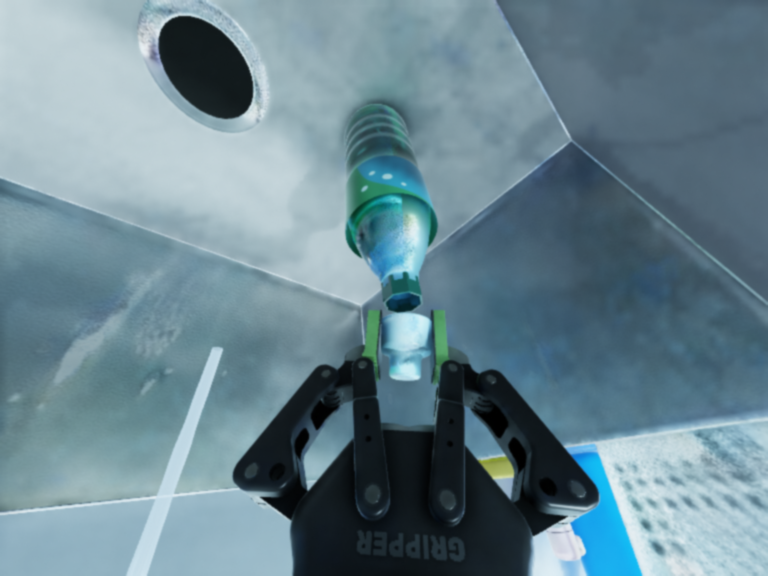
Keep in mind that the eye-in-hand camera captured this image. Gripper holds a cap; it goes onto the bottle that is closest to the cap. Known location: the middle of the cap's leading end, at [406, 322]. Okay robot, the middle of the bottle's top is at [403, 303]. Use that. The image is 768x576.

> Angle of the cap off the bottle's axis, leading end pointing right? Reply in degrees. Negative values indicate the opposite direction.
10
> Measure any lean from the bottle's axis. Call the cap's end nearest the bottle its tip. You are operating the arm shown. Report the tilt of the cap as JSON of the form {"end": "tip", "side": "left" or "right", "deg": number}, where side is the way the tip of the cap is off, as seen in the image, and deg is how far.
{"end": "tip", "side": "right", "deg": 10}
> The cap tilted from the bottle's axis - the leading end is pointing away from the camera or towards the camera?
towards
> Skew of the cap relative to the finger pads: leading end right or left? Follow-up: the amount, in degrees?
right, 1 degree
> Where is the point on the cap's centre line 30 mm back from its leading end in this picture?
[405, 368]
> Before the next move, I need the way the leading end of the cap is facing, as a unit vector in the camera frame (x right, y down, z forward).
[0.06, -0.87, 0.50]
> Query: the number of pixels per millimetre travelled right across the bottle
1.4
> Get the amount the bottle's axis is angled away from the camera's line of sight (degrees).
58 degrees
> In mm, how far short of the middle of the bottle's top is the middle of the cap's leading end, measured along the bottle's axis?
16.3 mm
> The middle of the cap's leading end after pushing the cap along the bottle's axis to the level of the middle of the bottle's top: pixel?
[402, 302]
